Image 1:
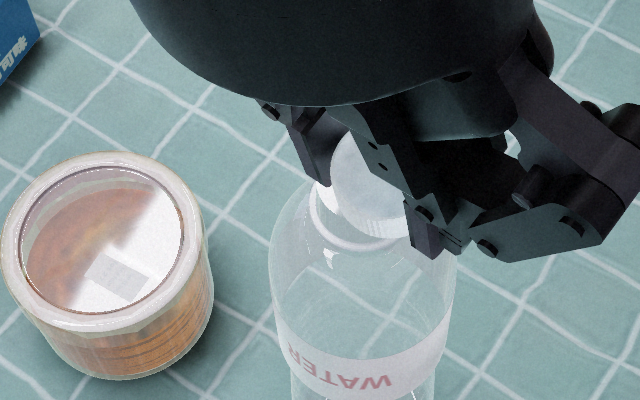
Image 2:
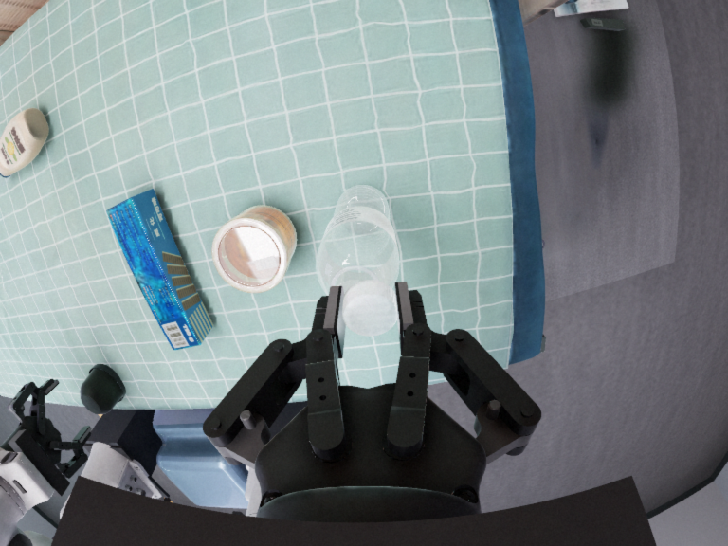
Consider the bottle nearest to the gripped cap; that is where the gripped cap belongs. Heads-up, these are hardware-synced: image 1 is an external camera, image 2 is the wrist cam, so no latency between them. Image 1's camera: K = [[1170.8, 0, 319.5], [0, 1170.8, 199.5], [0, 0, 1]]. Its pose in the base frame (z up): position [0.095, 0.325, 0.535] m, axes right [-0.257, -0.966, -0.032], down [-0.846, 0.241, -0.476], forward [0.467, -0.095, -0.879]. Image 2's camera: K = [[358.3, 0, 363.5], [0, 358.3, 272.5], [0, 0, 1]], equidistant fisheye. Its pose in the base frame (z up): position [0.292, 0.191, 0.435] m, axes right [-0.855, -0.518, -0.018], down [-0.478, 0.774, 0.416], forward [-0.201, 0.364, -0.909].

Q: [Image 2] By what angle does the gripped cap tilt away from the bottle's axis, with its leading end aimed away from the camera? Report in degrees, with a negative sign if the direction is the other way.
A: -9.5
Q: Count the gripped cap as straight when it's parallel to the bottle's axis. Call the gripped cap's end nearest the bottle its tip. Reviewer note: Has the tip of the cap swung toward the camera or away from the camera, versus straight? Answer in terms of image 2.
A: The tip has swung 9.5° toward the camera.
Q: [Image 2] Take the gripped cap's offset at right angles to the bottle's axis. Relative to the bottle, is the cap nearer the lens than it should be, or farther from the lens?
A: Nearer
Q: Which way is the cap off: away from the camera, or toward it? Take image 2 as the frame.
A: toward
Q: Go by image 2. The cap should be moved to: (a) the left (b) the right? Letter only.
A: a
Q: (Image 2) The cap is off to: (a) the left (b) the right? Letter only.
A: b
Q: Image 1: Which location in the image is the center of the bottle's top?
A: [362, 179]
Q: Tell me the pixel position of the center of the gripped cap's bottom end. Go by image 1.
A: [390, 185]
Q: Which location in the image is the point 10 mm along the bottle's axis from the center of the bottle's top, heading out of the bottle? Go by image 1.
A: [362, 161]
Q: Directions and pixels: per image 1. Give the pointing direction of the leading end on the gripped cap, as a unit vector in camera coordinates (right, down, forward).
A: [0.14, 0.35, 0.93]
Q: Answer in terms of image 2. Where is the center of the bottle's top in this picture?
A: [354, 299]
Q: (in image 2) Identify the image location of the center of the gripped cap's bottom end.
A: [369, 301]
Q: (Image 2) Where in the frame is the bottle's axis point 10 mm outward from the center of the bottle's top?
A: [353, 308]
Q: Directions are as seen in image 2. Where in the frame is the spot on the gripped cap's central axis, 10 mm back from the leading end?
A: [370, 312]
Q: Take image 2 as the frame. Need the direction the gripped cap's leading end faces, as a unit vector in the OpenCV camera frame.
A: [0.00, -0.56, 0.83]
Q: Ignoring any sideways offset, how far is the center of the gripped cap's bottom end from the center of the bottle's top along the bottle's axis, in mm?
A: 4.8 mm
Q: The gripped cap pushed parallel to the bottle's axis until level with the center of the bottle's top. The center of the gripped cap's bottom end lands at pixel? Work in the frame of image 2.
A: [369, 297]
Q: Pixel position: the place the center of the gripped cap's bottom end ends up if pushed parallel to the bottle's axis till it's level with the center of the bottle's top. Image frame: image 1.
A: [390, 194]
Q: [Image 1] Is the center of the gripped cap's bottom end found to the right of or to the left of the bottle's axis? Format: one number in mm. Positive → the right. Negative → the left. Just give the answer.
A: 7.8
